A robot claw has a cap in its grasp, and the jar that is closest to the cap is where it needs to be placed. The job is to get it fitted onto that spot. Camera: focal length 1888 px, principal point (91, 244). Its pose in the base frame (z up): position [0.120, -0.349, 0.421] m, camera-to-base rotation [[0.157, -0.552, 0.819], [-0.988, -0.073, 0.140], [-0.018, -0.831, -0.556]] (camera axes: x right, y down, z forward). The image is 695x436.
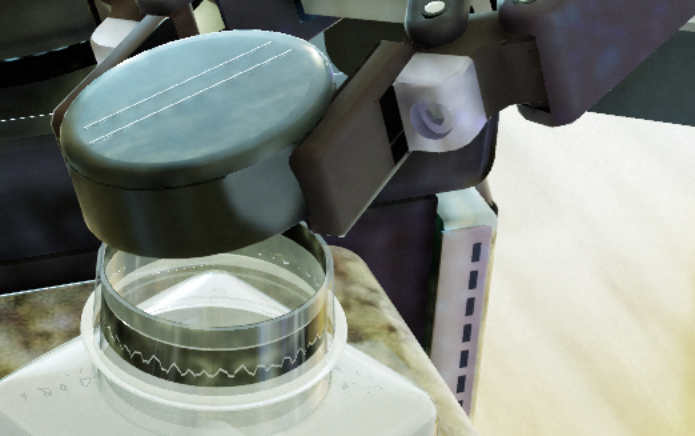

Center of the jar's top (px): (214, 260)
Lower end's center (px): (215, 180)
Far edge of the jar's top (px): (216, 196)
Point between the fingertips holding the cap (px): (182, 190)
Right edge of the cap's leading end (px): (351, 154)
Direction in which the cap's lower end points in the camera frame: [0.26, 0.81, 0.52]
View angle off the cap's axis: 59.5°
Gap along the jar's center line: 19.2 mm
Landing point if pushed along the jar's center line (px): (213, 260)
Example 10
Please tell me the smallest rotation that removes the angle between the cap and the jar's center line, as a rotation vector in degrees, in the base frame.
[14, 1, 0]
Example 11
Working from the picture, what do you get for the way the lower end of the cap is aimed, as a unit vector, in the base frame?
[0.02, -0.24, -0.97]
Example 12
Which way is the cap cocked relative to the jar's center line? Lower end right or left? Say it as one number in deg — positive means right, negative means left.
14.1
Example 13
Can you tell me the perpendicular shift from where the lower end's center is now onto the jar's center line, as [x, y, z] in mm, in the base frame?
[-0.1, -0.2, 0.0]
